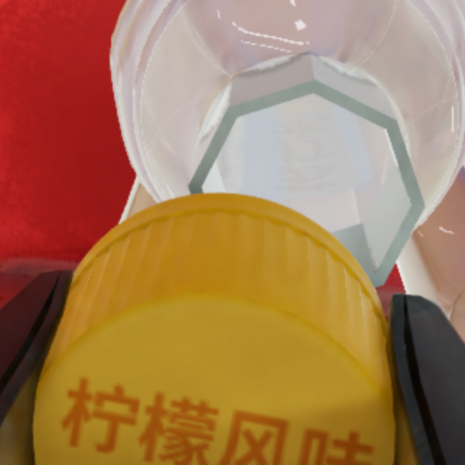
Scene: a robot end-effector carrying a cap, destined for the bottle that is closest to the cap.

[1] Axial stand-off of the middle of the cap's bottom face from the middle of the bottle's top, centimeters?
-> 1.84 cm
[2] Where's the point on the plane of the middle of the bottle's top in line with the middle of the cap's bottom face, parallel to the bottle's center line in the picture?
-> (229, 273)
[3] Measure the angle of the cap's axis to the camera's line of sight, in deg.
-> 28.9 degrees
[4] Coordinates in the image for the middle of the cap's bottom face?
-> (220, 354)
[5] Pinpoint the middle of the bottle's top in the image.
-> (306, 196)
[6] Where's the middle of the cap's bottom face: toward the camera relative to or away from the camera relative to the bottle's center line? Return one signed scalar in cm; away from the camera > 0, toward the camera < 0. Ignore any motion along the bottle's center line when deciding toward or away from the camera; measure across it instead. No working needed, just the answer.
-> 0.89
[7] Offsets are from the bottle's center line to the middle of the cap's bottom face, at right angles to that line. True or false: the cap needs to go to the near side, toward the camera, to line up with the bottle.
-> True
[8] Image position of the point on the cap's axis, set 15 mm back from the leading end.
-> (211, 453)
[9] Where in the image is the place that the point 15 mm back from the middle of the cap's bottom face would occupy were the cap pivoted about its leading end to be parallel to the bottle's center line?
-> (211, 447)
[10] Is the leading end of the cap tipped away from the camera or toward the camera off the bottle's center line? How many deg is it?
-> Toward, 2.0 degrees
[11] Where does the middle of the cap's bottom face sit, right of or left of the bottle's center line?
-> Left
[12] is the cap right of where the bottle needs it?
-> no
